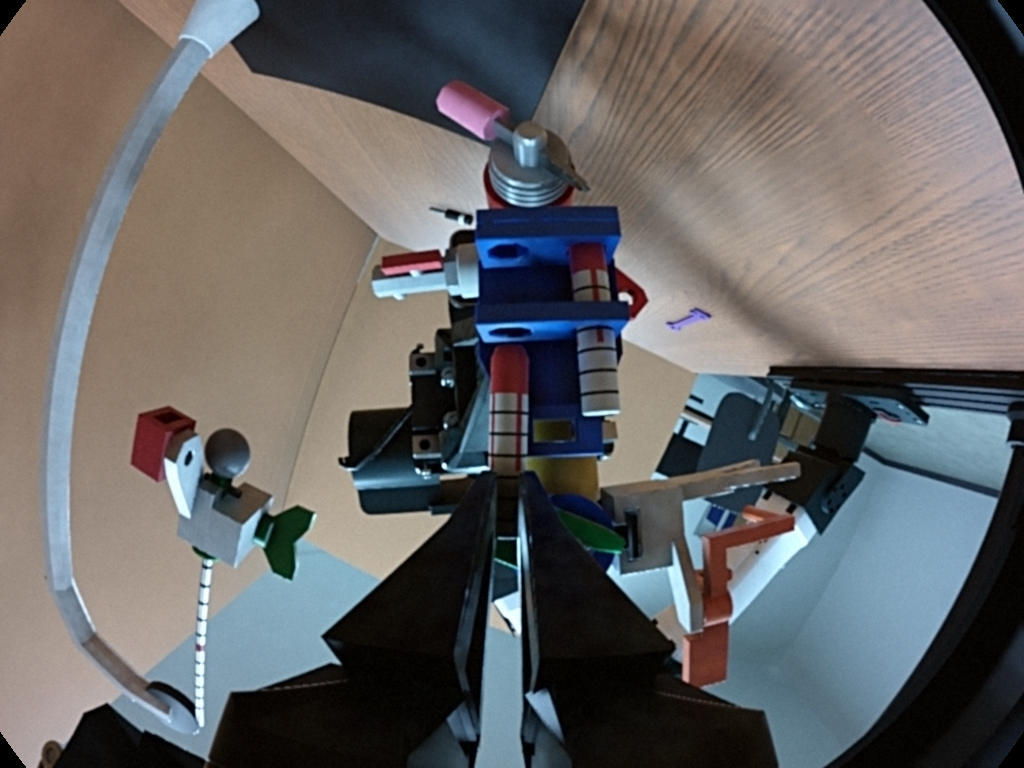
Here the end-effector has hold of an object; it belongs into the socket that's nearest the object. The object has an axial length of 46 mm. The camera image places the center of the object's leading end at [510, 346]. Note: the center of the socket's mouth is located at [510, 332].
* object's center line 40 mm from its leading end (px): [506, 511]
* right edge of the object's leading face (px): [526, 347]
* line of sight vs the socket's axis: 76°
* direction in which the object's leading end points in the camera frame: [0.02, -0.99, 0.13]
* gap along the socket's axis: 2.9 mm
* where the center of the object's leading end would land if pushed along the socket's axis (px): [509, 335]
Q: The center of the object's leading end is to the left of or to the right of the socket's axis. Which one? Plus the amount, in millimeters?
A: left, 0.3 mm
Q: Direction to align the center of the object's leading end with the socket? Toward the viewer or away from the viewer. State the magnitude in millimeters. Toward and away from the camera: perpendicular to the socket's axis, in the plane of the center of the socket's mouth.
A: toward, 3.0 mm
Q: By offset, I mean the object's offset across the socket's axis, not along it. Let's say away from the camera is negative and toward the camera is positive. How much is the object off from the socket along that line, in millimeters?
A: -3.0 mm
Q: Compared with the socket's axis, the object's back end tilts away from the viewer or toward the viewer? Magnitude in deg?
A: toward, 1°
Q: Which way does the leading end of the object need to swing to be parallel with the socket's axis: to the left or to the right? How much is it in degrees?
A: left, 4°
